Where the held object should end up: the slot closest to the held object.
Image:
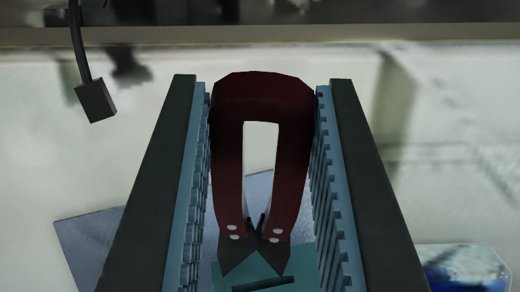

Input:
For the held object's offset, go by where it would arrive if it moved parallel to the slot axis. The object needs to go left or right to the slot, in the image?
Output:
Right

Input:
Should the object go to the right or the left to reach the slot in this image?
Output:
The right

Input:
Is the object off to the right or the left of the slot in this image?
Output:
The left

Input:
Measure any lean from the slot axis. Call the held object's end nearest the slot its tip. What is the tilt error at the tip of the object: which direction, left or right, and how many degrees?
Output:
Left, 4°

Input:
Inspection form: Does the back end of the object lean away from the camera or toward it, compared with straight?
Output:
The back end leans 3° toward the camera.

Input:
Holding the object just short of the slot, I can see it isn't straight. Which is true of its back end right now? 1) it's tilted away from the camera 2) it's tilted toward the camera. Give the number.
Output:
2

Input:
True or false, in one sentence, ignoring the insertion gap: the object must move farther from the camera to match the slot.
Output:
True, it must move farther from the camera.

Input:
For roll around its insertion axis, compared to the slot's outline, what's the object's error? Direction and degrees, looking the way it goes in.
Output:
Clockwise 10°
